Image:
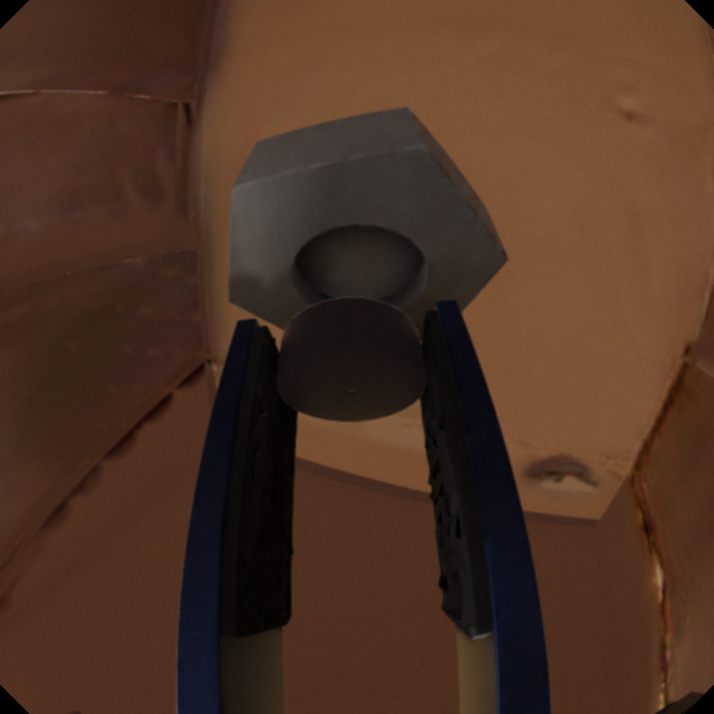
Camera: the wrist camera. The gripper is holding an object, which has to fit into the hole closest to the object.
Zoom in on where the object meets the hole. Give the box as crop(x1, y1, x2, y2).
crop(270, 160, 560, 450)
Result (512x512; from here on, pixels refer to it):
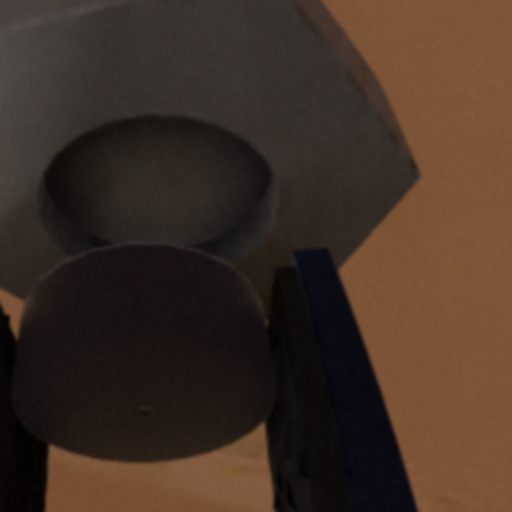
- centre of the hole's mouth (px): (158, 210)
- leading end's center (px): (142, 327)
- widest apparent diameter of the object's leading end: 243 px
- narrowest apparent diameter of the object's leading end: 150 px
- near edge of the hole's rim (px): (159, 114)
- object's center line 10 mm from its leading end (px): (144, 402)
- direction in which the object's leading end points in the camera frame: [-0.03, -0.82, 0.57]
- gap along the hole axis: 18.5 mm
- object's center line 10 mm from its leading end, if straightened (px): (141, 406)
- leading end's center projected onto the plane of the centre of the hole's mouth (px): (143, 209)

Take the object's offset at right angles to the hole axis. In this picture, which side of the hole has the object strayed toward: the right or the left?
It has strayed toward the left.

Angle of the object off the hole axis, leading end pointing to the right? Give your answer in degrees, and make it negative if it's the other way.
-2

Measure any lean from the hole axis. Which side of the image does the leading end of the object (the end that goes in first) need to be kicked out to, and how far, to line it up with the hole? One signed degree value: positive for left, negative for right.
-2°

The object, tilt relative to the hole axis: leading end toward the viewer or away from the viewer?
away

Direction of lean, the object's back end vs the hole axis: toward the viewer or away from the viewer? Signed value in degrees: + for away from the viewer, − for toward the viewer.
-5
